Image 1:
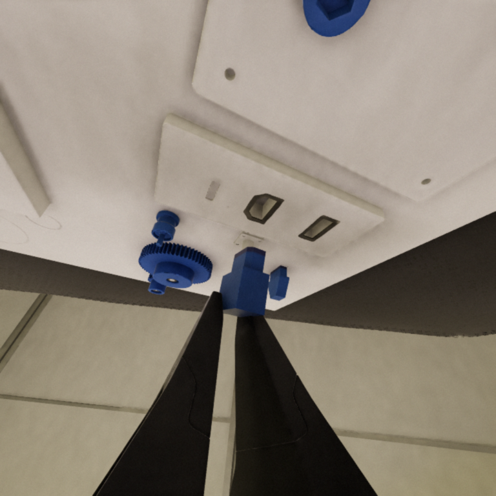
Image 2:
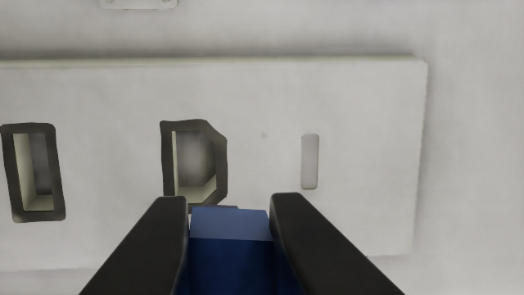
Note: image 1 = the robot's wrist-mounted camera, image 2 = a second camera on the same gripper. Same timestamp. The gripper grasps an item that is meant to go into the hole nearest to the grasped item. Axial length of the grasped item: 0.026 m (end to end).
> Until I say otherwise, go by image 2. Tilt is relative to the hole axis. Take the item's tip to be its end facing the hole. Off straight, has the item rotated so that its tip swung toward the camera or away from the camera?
Away from the camera
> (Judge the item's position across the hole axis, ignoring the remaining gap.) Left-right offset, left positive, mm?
-6.5 mm
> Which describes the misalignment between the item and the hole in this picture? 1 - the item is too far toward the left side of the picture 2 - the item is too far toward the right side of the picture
2
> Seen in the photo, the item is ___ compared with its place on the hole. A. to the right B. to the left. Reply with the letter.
A
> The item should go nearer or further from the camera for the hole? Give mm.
Nearer, 3.9 mm.
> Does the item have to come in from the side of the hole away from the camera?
Yes
